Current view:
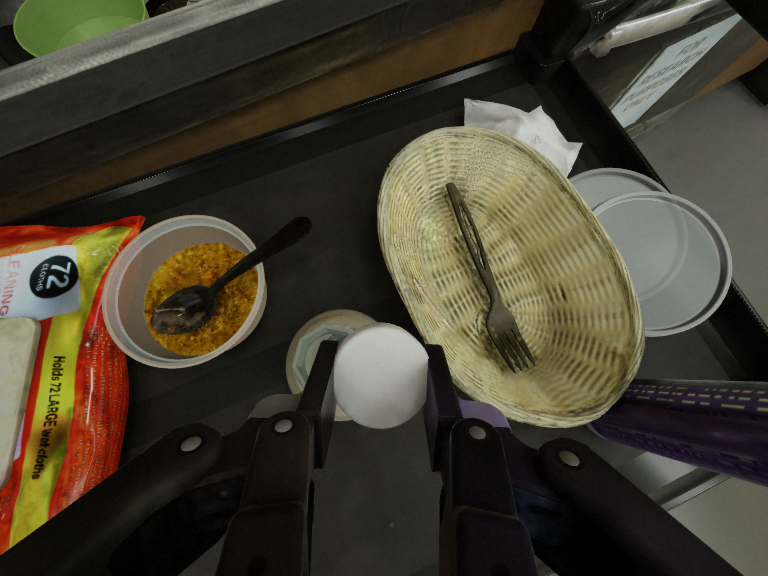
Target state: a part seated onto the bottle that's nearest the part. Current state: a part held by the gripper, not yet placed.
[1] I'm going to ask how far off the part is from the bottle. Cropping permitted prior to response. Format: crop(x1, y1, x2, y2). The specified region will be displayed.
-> crop(310, 240, 570, 500)
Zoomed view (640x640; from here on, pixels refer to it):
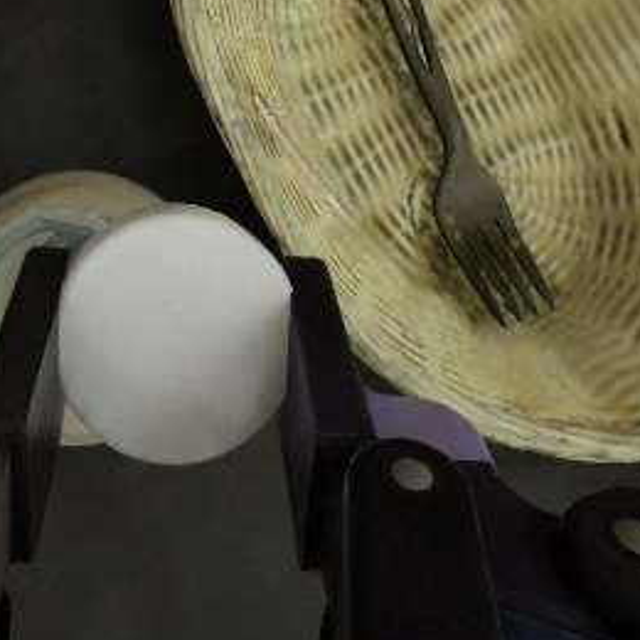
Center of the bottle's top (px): [45, 294]
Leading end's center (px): [172, 316]
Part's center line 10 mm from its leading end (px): [176, 331]
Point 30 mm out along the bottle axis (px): [6, 285]
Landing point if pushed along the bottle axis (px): [172, 316]
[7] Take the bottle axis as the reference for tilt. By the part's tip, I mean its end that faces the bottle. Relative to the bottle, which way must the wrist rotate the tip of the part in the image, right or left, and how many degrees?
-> Right, 4 degrees
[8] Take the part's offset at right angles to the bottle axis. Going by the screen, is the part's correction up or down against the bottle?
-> The correction is up on the screen.
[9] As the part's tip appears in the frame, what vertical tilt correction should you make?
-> Tip tilted down
